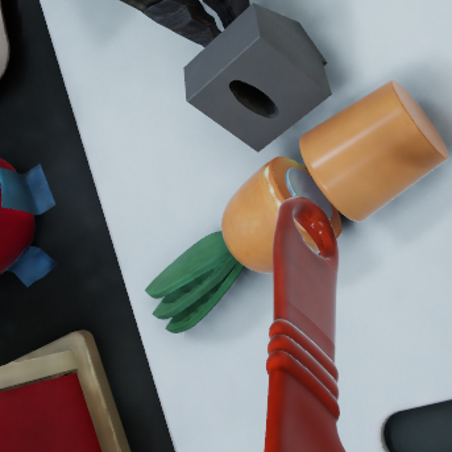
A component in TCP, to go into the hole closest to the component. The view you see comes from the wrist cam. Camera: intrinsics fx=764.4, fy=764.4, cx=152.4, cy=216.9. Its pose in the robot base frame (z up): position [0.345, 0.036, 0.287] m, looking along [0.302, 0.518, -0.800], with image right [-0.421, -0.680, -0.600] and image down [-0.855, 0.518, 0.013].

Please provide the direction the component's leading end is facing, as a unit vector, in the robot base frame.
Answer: [0.65, 0.05, -0.76]
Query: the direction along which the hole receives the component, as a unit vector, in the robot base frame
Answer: [0.83, 0.00, -0.55]
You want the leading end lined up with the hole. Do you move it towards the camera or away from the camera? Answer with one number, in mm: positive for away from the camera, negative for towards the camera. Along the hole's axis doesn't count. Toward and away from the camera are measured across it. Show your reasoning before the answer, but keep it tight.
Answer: Leading end at (307, 208), hole at (254, 99)
Gap along the axis ≈ 67.9 mm
Pushed straight in, it lands at (276, 72)
Its miss has a component of 21.4 px towards the camera
Scale that way ≈ 2.23 px/mm
Offset = 21.4 / 2.23 = 9.6 mm
Answer: +9.6
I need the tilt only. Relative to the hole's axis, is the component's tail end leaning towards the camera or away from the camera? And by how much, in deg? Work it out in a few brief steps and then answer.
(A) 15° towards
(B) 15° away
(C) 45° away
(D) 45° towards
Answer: Leading end at (307, 208)
50 mm back along its center line: (309, 319)
If it were straight, that would be at (338, 352)
The difference has a component of 30.4 px towards the camera
At about 2.34 px/mm, that's 30.4 / 2.34 = 13.0 mm
Its tail end leans asin(13.0 / 50) = 15° that way, so its leading end points away from the camera
Answer: A
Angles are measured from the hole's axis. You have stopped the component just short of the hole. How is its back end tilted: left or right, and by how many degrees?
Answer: Left, 6°
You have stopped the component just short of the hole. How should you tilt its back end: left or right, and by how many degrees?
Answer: Right, 6°
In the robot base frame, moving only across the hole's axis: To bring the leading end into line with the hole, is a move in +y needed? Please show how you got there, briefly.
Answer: Move right ≈ -9.8 mm, along [-0.29, -0.85, -0.44]
Move away from the camera ≈ 9.6 mm, along [-0.47, 0.53, -0.71]
y: -9.8 × -0.85 + 9.6 × 0.53 = 13.4 mm
Answer: yes
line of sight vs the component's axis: 32°
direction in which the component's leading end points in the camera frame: [0.15, -0.54, 0.83]
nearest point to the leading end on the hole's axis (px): (278, 236)
